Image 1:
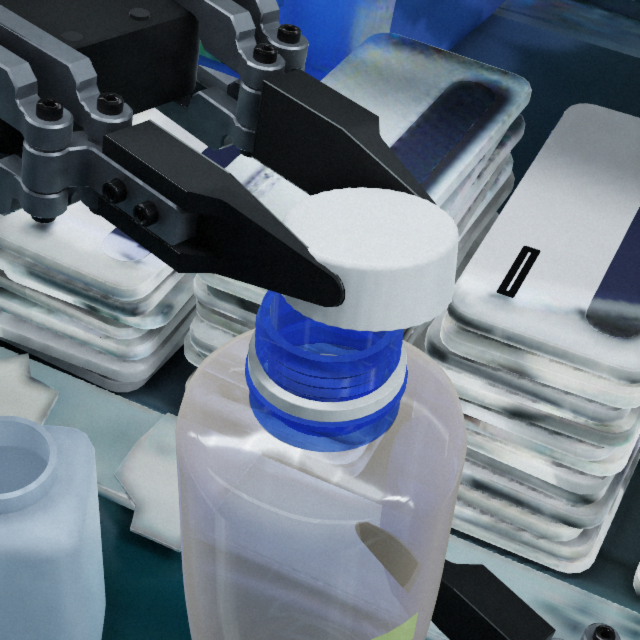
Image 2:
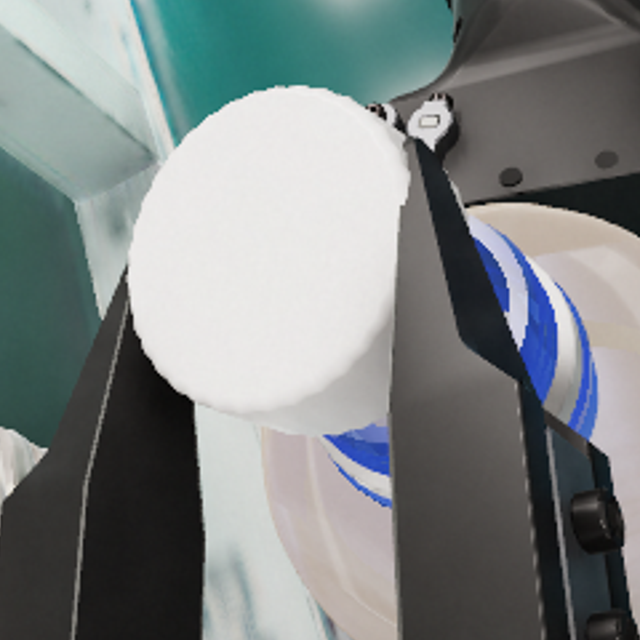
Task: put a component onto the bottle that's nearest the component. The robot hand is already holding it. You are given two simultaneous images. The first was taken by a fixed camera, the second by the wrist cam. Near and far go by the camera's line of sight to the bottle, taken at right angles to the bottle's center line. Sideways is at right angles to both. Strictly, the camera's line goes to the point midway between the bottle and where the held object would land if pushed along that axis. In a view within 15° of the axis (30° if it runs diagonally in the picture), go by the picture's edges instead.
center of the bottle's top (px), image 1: x=330, y=312
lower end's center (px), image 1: x=366, y=287
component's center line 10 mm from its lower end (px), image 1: x=368, y=245
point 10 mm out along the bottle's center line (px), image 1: x=333, y=276
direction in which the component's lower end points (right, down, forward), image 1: [-0.04, 0.86, 0.51]
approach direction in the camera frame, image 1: [-0.06, 0.73, 0.68]
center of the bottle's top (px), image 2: x=398, y=318
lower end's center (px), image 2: x=328, y=277
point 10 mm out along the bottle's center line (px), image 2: x=366, y=281
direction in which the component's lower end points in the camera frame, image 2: [0.58, 0.31, 0.76]
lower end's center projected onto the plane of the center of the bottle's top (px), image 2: x=347, y=298
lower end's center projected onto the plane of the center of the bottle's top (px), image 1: x=364, y=308
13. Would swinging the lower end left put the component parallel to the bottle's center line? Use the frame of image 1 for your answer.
yes
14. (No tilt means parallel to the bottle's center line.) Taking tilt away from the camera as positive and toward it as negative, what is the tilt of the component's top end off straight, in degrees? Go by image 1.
+12.2°
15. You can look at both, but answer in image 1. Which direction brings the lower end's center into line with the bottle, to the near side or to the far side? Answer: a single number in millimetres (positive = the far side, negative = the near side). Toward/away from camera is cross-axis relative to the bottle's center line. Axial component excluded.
-2
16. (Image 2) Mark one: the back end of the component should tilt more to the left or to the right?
right
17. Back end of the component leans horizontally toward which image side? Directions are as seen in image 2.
Left
